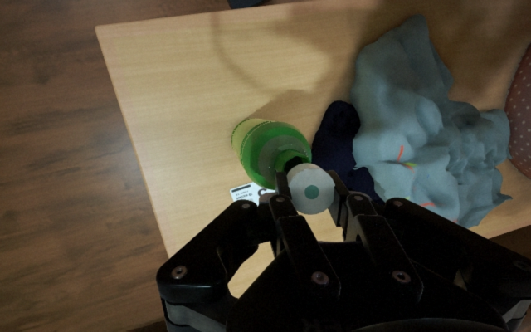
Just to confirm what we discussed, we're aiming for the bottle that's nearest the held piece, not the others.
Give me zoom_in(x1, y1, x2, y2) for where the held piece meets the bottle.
zoom_in(260, 140, 360, 240)
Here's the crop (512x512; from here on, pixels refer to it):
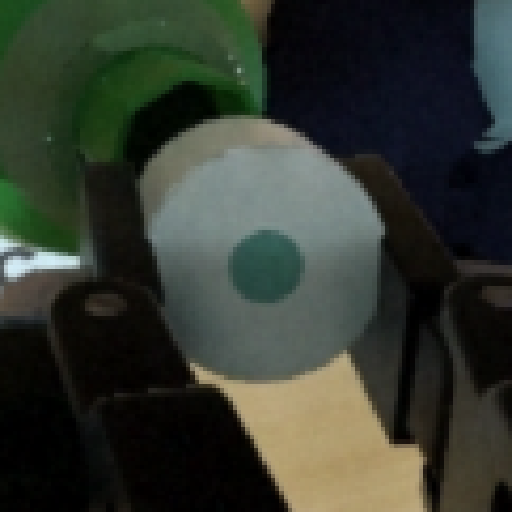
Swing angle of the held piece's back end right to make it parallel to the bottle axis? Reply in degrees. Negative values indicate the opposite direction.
+11
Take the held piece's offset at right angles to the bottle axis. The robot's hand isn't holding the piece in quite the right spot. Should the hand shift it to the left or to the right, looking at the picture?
It should shift it to the left.
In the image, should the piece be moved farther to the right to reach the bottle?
No
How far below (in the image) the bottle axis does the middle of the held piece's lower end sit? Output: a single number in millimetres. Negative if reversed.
+8
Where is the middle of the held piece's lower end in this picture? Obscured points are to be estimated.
(235, 224)
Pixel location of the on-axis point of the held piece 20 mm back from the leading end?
(265, 265)
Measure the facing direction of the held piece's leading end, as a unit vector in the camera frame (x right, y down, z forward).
[-0.02, -0.18, 0.98]
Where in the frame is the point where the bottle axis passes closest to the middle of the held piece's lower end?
(210, 168)
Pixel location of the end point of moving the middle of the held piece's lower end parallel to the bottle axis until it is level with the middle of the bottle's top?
(216, 210)
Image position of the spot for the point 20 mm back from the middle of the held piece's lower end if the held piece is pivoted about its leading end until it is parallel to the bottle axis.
(296, 270)
